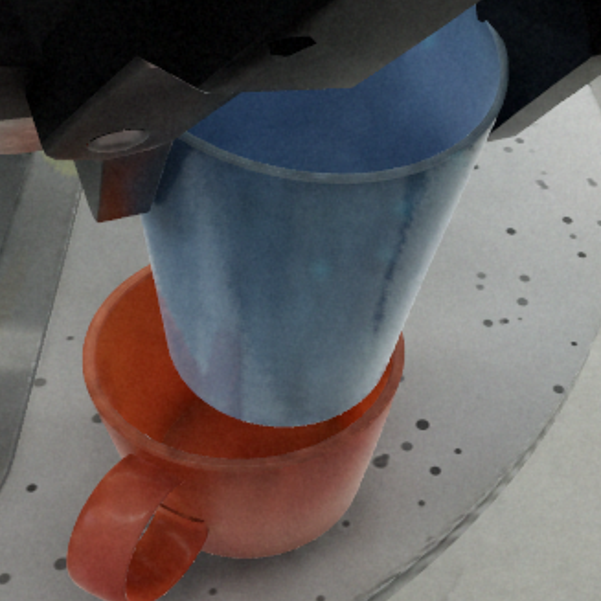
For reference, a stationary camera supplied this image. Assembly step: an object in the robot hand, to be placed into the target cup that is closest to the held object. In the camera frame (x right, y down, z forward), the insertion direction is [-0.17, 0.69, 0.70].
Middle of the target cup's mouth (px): [249, 341]
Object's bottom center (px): [282, 334]
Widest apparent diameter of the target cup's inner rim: 298 px
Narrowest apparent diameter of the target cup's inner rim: 208 px
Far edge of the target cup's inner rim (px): [249, 245]
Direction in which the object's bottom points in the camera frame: [-0.25, 0.57, 0.78]
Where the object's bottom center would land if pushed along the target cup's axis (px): [282, 378]
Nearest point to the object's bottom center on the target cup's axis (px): [248, 296]
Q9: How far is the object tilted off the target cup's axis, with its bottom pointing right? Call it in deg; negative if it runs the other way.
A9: -3
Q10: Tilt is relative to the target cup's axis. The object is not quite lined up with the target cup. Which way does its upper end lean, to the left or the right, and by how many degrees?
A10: To the right, 3°
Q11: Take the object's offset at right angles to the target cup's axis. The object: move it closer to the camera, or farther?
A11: Farther
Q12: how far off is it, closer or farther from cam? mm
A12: closer, 9.6 mm
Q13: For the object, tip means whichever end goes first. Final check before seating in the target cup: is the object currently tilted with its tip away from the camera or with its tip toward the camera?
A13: It is tilted with its tip 9° away from the camera.
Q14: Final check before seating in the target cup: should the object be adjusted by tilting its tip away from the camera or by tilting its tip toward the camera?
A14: It should be adjusted by tilting its tip 9° toward the camera.
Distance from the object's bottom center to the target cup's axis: 11.2 mm
